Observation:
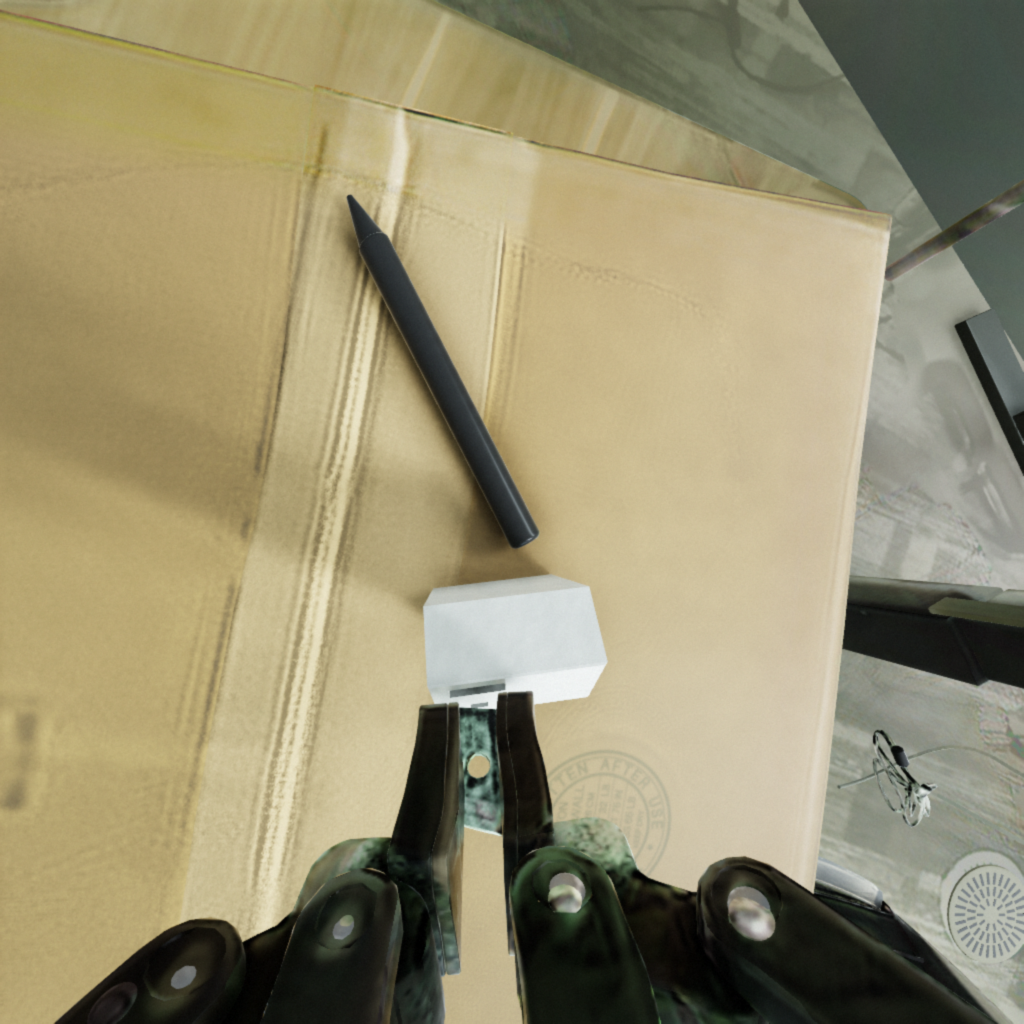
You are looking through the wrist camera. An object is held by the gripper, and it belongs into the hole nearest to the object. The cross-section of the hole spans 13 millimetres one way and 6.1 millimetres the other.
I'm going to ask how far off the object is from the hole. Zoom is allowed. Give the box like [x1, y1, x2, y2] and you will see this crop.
[330, 660, 560, 890]
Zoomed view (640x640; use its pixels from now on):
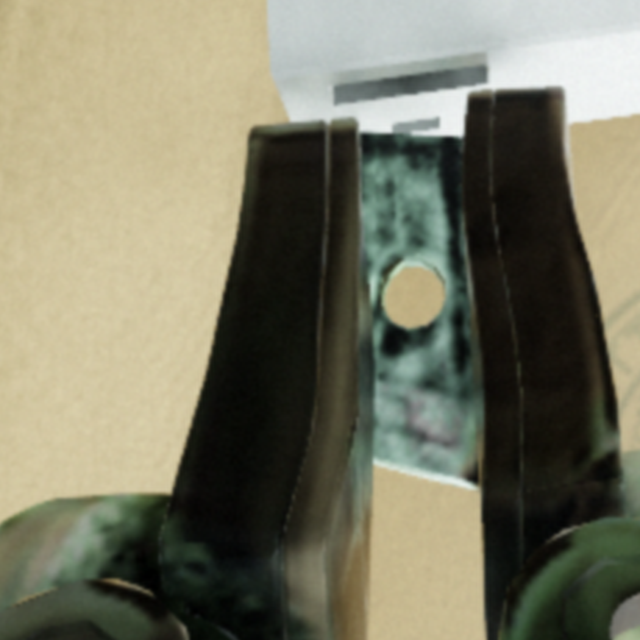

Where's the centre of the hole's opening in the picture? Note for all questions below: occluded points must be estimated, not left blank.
(410, 85)

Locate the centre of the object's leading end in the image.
(408, 129)

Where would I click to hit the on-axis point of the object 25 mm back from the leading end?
(422, 487)

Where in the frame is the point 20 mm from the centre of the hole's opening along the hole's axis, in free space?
(438, 359)

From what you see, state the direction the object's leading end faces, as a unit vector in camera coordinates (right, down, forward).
[-0.08, -0.78, 0.62]

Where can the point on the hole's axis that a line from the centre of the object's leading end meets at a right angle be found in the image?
(414, 123)

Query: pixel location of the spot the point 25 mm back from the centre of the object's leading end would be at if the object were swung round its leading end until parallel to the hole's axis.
(444, 487)

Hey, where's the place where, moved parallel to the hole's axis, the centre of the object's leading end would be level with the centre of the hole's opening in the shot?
(404, 91)

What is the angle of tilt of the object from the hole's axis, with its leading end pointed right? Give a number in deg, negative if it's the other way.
4

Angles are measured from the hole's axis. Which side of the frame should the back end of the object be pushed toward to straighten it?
Right

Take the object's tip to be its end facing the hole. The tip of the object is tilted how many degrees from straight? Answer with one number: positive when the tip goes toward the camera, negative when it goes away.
-5°

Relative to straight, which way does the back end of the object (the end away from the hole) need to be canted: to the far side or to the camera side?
Far side

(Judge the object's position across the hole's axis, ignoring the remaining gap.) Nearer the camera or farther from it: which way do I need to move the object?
Nearer the camera.
